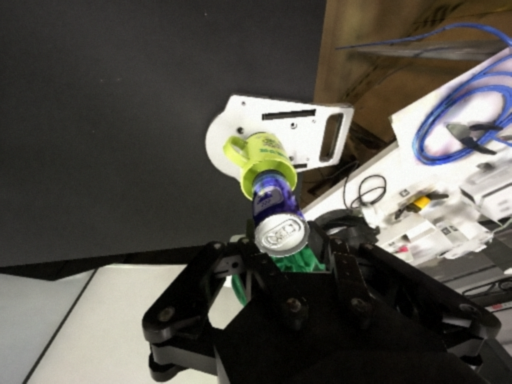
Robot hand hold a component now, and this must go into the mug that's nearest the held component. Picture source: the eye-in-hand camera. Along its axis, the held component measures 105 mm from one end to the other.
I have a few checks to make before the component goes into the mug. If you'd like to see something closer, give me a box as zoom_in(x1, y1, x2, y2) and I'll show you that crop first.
zoom_in(160, 80, 340, 260)
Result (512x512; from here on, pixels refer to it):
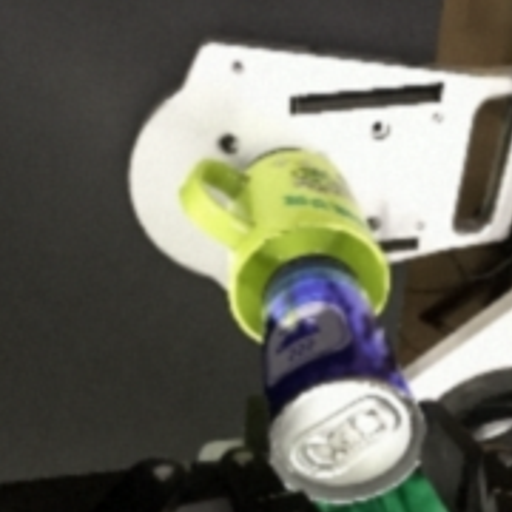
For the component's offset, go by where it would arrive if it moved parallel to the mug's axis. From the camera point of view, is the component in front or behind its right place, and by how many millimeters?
In front, 4.3 mm
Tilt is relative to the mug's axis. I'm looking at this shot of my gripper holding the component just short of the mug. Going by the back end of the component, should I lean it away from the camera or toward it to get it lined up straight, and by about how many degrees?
Away from the camera, 12°
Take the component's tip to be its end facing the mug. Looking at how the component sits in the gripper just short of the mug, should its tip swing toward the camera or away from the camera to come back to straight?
Its tip should swing 12° toward the camera.
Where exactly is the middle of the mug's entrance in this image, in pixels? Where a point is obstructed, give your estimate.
(310, 294)
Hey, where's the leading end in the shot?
(312, 301)
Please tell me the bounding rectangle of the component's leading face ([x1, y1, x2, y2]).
[261, 253, 362, 345]
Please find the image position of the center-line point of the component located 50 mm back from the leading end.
(324, 354)
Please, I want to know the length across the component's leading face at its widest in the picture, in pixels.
102 px
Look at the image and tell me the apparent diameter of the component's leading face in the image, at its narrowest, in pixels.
90 px
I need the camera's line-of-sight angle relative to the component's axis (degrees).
27°
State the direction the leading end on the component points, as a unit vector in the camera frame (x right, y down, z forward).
[-0.03, -0.47, 0.88]
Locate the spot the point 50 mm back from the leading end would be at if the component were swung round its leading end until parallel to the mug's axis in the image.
(328, 373)
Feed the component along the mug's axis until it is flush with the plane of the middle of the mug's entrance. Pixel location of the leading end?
(309, 288)
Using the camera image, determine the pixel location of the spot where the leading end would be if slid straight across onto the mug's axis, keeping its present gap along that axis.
(313, 308)
